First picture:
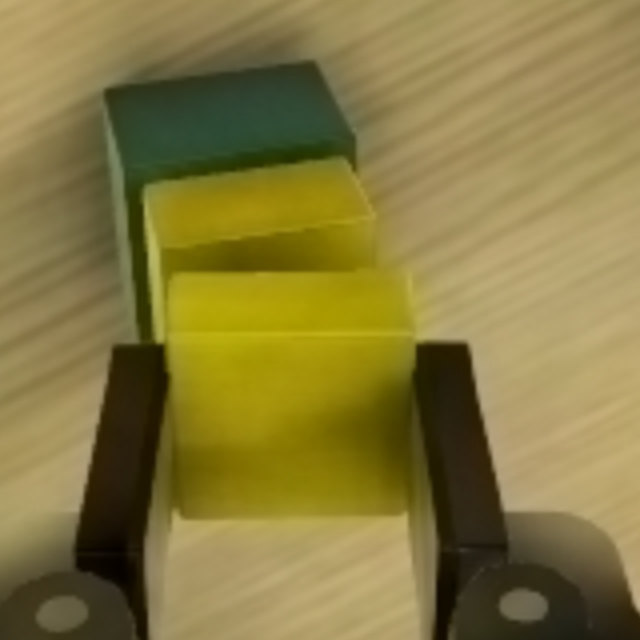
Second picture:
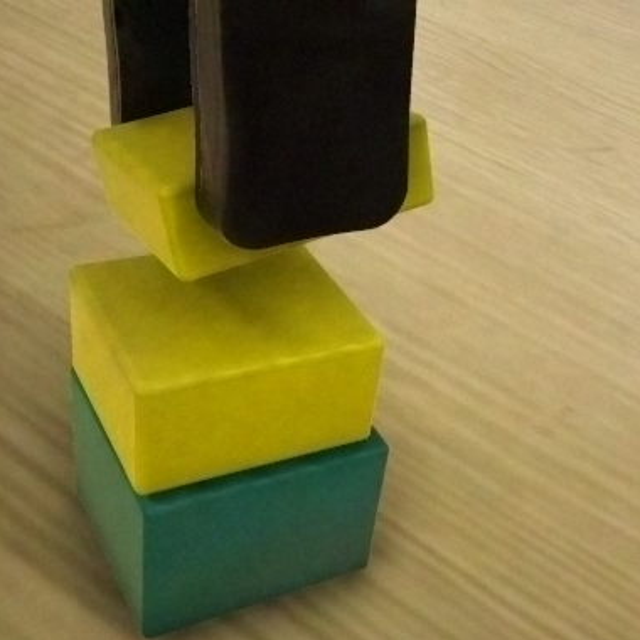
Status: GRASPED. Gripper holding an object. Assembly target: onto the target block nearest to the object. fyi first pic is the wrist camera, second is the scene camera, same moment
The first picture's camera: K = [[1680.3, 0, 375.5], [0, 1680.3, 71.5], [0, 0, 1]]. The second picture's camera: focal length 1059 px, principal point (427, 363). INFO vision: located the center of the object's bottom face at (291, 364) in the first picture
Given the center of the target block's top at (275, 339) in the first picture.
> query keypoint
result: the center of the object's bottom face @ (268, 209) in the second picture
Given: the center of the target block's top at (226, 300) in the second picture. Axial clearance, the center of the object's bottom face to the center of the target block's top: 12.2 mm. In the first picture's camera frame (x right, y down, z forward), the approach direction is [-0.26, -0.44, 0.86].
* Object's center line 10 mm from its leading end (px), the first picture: (291, 427)
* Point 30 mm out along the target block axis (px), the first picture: (329, 490)
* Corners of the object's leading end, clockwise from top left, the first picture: (168, 269), (411, 266), (402, 450), (182, 453)
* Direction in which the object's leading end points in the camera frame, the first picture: [-0.04, -0.60, 0.80]
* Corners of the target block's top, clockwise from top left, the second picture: (65, 262), (296, 230), (390, 339), (136, 391)
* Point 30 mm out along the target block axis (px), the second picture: (240, 74)
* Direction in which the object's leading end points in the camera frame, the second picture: [0.11, 0.86, 0.50]
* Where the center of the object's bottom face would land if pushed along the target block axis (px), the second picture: (261, 292)
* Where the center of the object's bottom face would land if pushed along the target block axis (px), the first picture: (271, 307)
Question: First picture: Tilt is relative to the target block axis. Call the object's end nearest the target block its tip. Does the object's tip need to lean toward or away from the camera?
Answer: It needs to lean away from the camera.
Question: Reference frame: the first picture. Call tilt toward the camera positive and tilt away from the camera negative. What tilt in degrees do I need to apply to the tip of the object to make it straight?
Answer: -6.9°
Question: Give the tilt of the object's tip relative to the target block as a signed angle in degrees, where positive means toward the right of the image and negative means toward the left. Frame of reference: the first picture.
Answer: +14.8°
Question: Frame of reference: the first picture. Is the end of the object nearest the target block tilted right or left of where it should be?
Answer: right
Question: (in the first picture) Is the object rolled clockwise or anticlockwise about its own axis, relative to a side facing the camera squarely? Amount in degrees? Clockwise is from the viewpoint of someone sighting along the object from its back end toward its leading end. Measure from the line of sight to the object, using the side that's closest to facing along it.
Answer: 0.7 degrees anticlockwise
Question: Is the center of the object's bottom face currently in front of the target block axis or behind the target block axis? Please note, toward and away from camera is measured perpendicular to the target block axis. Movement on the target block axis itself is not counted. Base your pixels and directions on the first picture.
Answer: In front
